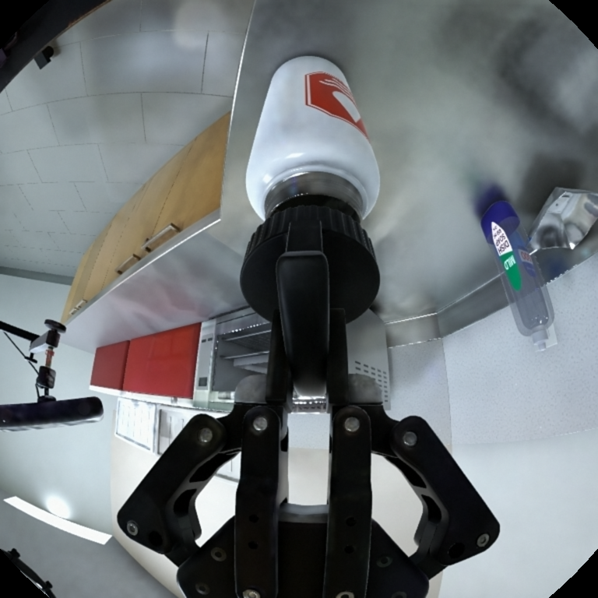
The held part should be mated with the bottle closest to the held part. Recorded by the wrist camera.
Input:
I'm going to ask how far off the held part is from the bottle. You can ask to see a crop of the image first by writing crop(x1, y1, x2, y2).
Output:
crop(180, 150, 470, 440)
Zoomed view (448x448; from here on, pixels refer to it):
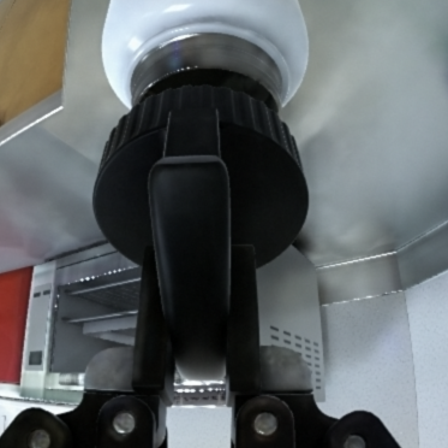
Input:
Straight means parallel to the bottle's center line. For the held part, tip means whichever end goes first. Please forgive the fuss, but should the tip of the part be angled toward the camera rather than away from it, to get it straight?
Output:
Yes
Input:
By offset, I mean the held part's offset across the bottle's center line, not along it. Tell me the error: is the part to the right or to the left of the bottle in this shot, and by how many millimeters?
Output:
To the left, 2.7 millimeters
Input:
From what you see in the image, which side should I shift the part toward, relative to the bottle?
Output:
The right
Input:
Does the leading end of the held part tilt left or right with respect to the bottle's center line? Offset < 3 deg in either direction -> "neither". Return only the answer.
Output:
neither
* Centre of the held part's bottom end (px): (200, 173)
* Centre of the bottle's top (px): (207, 121)
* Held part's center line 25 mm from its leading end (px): (200, 225)
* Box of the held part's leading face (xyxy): [103, 83, 299, 240]
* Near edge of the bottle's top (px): (206, 64)
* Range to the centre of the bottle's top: 15.9 cm
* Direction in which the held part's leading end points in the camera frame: [0.03, -0.72, 0.69]
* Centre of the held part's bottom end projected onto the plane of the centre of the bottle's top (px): (200, 121)
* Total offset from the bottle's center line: 2.7 mm
